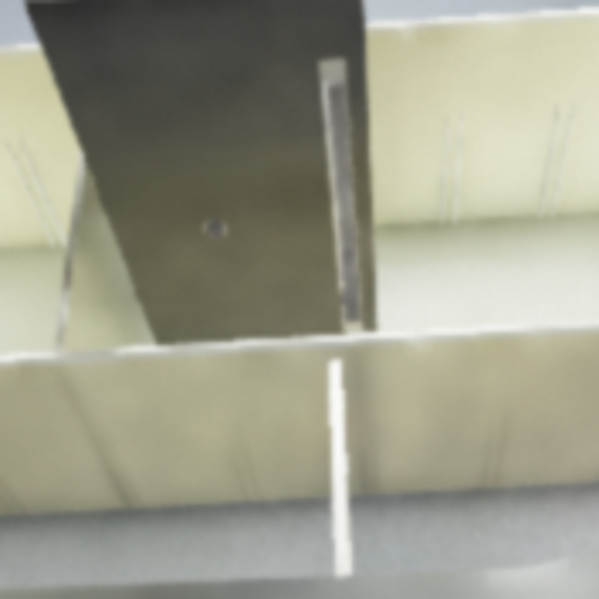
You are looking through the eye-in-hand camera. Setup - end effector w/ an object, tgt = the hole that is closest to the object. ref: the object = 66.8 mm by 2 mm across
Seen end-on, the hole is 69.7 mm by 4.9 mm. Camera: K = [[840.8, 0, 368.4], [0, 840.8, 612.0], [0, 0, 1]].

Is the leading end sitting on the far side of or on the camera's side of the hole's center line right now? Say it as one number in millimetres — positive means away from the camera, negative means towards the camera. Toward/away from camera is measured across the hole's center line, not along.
0

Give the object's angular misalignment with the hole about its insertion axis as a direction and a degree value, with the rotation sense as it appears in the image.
clockwise 2 deg

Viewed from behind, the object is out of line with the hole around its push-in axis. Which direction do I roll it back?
Counterclockwise

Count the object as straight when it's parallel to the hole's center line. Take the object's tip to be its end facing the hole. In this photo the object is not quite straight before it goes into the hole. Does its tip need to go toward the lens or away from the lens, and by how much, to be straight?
Away from the lens, 6°

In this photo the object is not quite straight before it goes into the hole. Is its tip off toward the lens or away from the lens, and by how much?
Toward the lens, 6°

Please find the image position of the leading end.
(341, 455)

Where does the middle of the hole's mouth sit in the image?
(344, 219)

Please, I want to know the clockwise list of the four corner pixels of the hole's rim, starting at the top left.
(322, 80), (345, 78), (361, 322), (344, 323)

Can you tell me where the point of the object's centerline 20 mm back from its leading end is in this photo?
(344, 542)

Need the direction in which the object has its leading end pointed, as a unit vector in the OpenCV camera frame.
[-0.04, -0.95, 0.32]

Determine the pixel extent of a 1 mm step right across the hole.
4.1

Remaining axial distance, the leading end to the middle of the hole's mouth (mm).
69 mm

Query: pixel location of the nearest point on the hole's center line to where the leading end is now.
(356, 453)

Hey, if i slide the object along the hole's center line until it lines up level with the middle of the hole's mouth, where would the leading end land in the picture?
(331, 221)

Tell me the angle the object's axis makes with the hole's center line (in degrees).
6°
